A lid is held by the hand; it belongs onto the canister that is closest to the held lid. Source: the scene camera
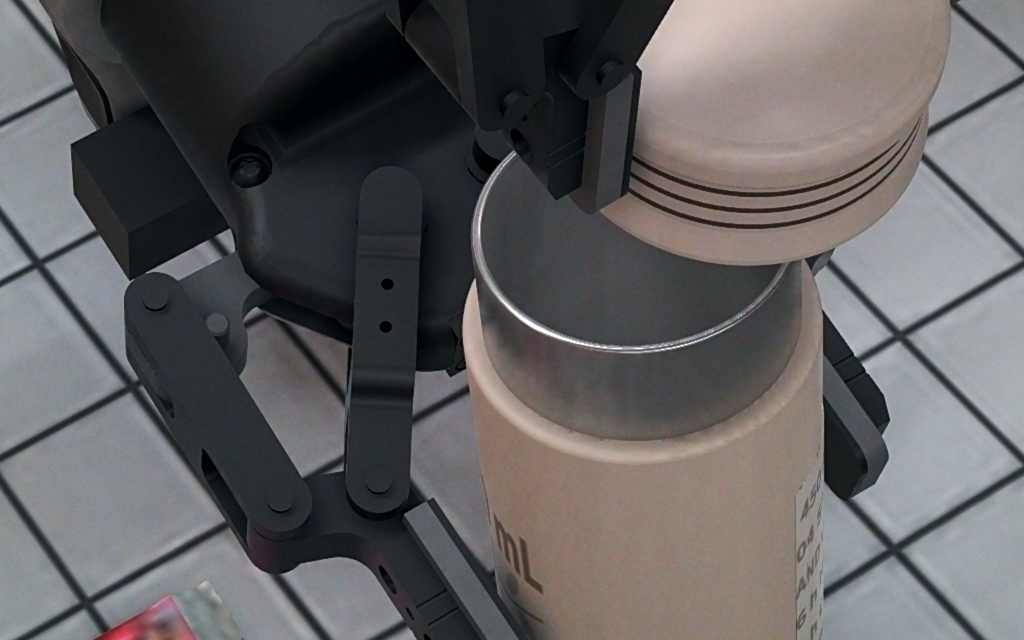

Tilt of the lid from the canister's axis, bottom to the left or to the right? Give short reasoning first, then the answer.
Bottom at (736, 106)
20 mm back along its center line: (747, 35)
If it were straight, that would be at (733, 22)
The difference has a component of 12.7 px to the right
At about 6.11 px/mm, that's 12.7 / 6.11 = 2.1 mm
Its tail end leans asin(2.1 / 20) = 6° that way, so its bottom points to the left
Answer: Left
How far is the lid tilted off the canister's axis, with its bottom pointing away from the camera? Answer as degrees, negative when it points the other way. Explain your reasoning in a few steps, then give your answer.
Bottom at (736, 106)
20 mm back along its center line: (747, 35)
If it were straight, that would be at (733, 22)
The difference has a component of 12.0 px nearer to the camera
At about 4.35 px/mm, that's 12.0 / 4.35 = 2.8 mm
Its tail end leans asin(2.8 / 20) = 8° that way, so its bottom points further from the camera
Answer: 8
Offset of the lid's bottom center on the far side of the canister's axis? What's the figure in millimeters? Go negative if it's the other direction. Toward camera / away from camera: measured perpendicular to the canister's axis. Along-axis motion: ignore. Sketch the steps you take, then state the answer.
Bottom at (736, 106), canister at (635, 223)
Gap along the axis ≈ 16.8 mm
Pushed straight on, it lands at (738, 173)
Its miss has a component of 45.1 px further from the camera
Scale that way ≈ 4.33 px/mm
Offset = 45.1 / 4.33 = 10.4 mm
Answer: 10.4
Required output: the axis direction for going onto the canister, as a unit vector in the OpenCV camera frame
[0.08, 0.64, 0.77]
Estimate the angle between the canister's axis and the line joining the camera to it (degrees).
41
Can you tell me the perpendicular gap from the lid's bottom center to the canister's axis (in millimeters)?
20.9
